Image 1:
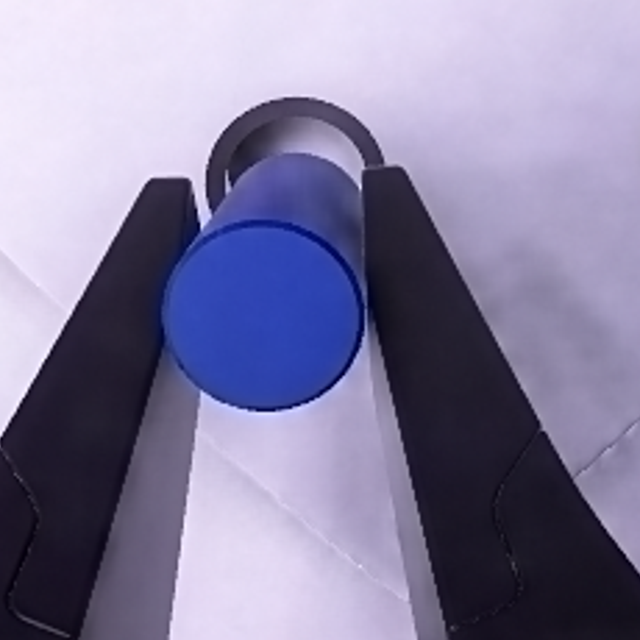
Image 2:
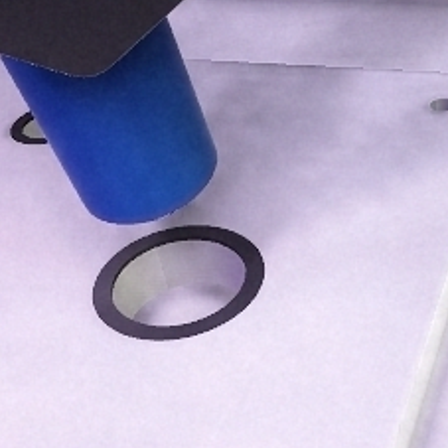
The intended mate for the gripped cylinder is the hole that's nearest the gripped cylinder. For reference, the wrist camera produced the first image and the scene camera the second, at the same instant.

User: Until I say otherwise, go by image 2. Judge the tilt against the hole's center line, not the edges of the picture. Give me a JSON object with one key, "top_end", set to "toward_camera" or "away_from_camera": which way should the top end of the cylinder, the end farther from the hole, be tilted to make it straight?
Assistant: {"top_end": "away_from_camera"}
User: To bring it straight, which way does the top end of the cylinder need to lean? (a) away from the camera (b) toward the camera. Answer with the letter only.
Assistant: a
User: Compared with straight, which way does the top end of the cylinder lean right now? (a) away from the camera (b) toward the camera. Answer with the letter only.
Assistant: b
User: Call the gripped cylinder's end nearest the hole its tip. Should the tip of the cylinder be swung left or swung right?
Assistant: It should be swung left.
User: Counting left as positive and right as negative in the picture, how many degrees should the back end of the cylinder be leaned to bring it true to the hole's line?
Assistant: -8°
